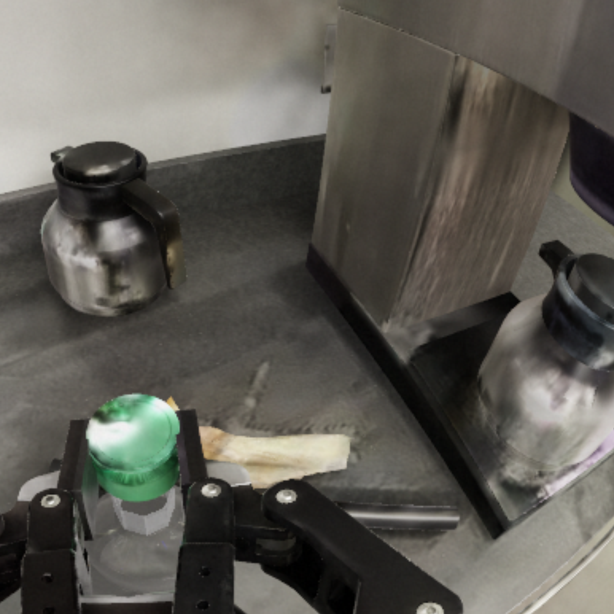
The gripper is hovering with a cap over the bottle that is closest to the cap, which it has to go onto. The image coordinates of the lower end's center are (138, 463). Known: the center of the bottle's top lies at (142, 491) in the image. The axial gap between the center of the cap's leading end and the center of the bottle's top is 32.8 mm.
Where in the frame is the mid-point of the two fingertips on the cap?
(136, 437)
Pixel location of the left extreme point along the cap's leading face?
(94, 468)
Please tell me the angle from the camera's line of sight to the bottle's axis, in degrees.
27.7
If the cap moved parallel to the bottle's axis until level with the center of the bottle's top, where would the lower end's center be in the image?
(143, 504)
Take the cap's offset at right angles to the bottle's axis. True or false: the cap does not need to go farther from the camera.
False
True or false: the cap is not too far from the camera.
True
